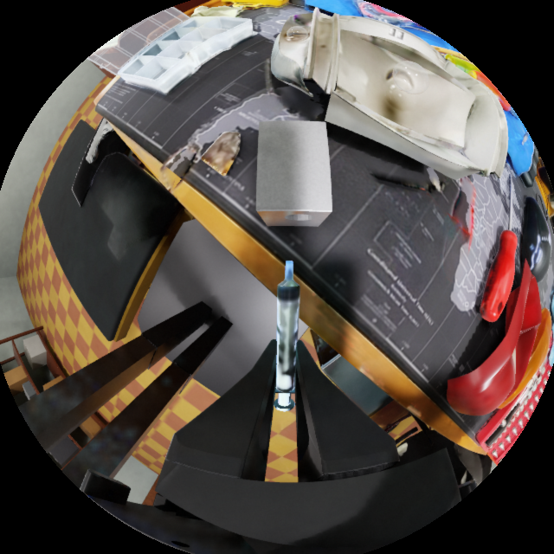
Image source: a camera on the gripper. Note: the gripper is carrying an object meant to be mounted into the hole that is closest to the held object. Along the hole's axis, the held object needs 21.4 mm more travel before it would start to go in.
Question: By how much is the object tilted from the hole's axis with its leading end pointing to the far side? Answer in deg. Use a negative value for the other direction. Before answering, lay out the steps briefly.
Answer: Leading end at x=289, y=260
50 mm back along its center line: x=286, y=354
If it were straight, that would be at x=287, y=354
The difference has a component of 0.0 px to the far side
At about 0.84 px/mm, that's 0.0 / 0.84 = 0.0 mm
Its back end leans asin(0.0 / 50) = 0° that way
Answer: 0
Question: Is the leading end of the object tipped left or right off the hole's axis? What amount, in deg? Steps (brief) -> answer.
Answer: Leading end at x=289, y=260
50 mm back along its center line: x=286, y=354
If it were straight, that would be at x=287, y=354
The difference has a component of 1.2 px left
At about 1.86 px/mm, that's 1.2 / 1.86 = 0.6 mm
Its back end leans asin(0.6 / 50) = 1° that way, so its leading end points right
Answer: right, 1 degree
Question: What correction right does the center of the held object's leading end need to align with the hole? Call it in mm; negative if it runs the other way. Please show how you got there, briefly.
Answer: Leading end at x=289, y=260, hole at x=300, y=217
Gap along the axis ≈ 21.4 mm
Pushed straight in, it lands at x=289, y=217
Its miss has a component of 10.5 px left
Scale that way ≈ 2.03 px/mm
Offset = 10.5 / 2.03 = 5.2 mm
Answer: 5.2
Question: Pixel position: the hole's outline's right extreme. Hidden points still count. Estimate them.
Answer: x=315, y=217
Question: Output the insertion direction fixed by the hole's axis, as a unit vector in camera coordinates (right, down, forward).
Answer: [0.01, -1.00, -0.10]
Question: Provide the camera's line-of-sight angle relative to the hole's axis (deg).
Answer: 78 degrees
